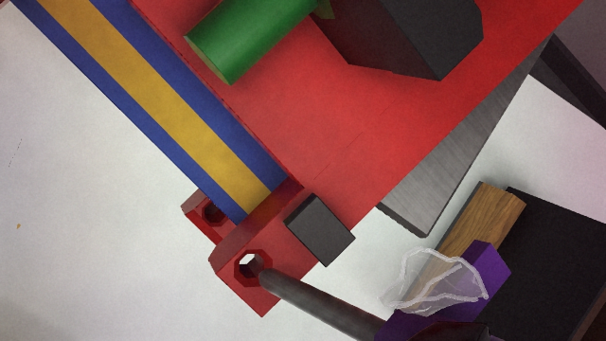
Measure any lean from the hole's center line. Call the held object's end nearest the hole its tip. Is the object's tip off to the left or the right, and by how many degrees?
The left, 10°

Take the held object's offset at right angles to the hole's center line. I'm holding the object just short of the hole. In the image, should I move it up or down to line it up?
up

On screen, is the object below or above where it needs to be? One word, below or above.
below

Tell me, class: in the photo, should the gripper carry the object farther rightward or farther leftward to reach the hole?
It should carry it farther leftward.

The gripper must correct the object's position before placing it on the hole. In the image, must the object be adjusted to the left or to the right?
To the left

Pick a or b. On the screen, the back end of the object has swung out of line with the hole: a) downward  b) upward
b

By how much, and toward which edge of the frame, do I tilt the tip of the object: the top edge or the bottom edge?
7° toward the top edge

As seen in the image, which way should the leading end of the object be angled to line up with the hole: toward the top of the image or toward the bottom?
top
